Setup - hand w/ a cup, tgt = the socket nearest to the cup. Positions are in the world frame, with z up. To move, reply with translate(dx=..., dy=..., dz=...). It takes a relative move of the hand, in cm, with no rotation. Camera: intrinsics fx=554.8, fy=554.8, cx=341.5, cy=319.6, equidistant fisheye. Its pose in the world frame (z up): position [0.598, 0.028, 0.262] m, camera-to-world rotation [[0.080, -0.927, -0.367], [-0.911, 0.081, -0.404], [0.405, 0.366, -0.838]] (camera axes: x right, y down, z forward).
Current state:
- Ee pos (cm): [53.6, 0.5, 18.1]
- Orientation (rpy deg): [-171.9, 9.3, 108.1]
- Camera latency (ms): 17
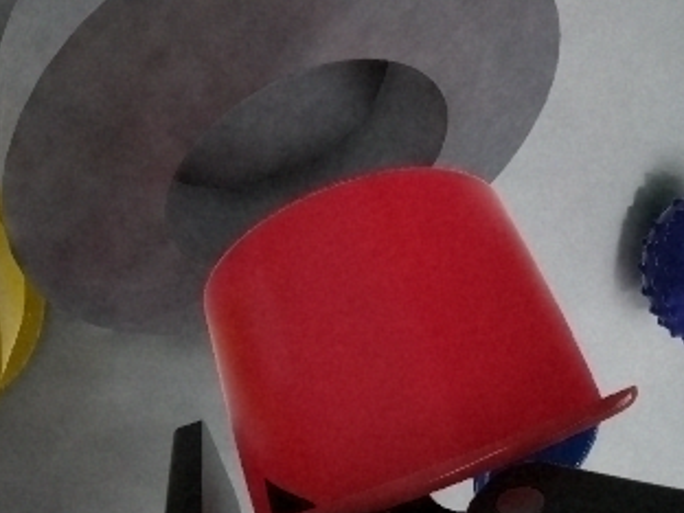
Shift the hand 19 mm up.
translate(dx=0.0, dy=0.0, dz=1.9)
